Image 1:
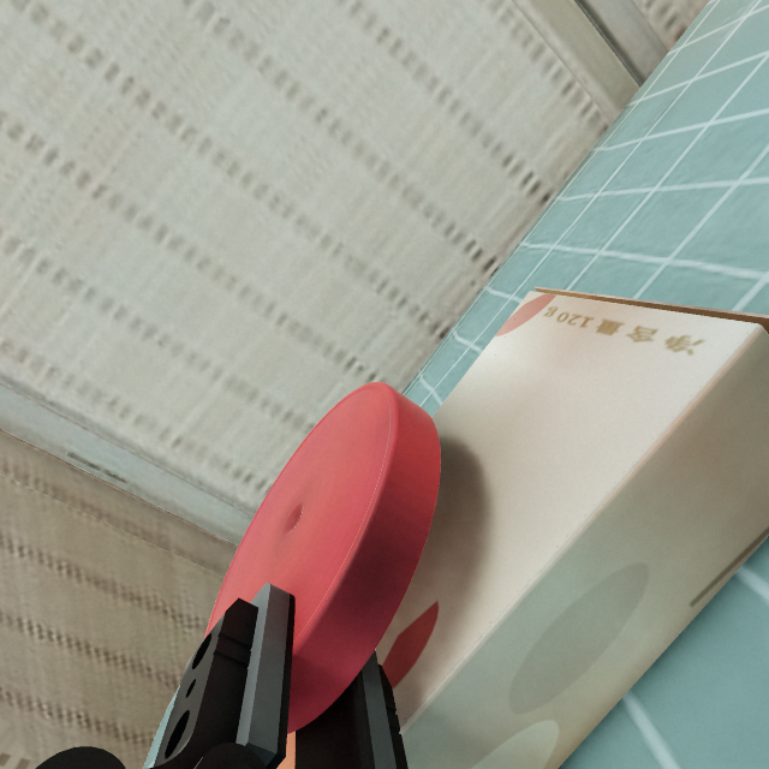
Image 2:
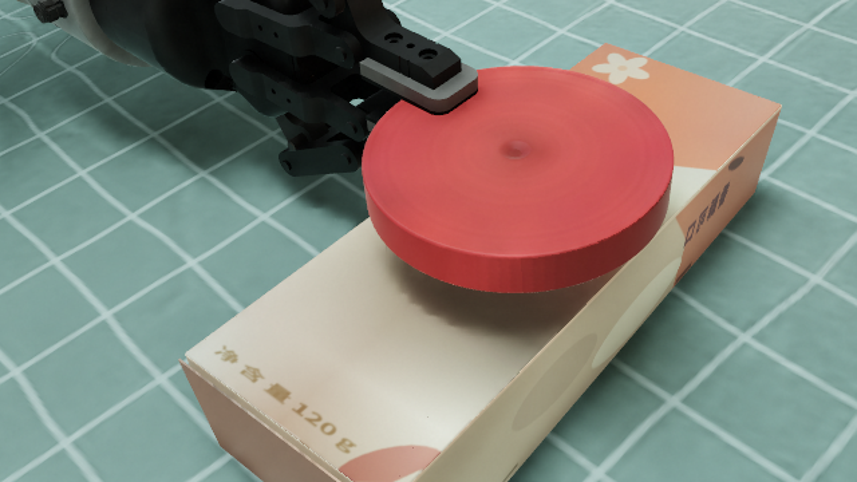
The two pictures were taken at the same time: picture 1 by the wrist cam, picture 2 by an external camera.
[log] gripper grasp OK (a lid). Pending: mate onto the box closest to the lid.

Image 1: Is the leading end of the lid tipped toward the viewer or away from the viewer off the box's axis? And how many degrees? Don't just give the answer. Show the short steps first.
Leading end at (334, 540)
10 mm back along its center line: (307, 526)
If it were straight, that would be at (307, 526)
The difference has a component of 0.3 px away from the viewer
At about 1.15 px/mm, that's 0.3 / 1.15 = 0.3 mm
Its rear end leans asin(0.3 / 10) = 2° that way, so its leading end points toward the viewer
Answer: Toward, 2°
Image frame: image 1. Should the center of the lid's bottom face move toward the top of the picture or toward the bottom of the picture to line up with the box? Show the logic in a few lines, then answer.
Leading end at (334, 540), box at (375, 582)
Gap along the axis ≈ 18.9 mm
Pushed straight on, it lands at (382, 566)
Its miss has a component of 18.2 px toward the top of the picture
Scale that way ≈ 3.39 px/mm
Offset = 18.2 / 3.39 = 5.4 mm
Answer: Down
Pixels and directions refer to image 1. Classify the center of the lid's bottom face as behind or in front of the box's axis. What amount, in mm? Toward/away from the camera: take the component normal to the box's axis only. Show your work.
Image 1: leading end at (334, 540), box at (375, 582)
Image 2: leading end at (515, 186), box at (519, 218)
Let g be the gap along the axis, d the offset away from image 1's camera, and s the offset downward in image 1
s ≈ -5.4 mm
In image 1 it looks 16.4 mm out along the axis: 0.86 g + 0.5 d + 0.01 s = 16.4
In image 2 it looks -0.7 mm across the axis (right is positive): 0.98 d + 0.19 s = -0.7
Solving: g = 18.9 mm, d = 0.3 mm
Answer: Behind, 0.3 mm
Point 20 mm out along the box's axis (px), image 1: (323, 556)
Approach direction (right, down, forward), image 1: [0.77, 0.54, 0.33]
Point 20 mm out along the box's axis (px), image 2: (517, 173)
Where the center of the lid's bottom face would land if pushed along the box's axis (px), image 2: (517, 229)
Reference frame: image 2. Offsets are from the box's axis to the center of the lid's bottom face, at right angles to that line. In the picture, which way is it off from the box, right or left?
left
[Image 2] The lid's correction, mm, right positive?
0.7 mm
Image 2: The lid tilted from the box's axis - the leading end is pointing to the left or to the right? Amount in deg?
Left, 1°
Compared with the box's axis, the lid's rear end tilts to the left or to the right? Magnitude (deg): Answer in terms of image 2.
Right, 1°
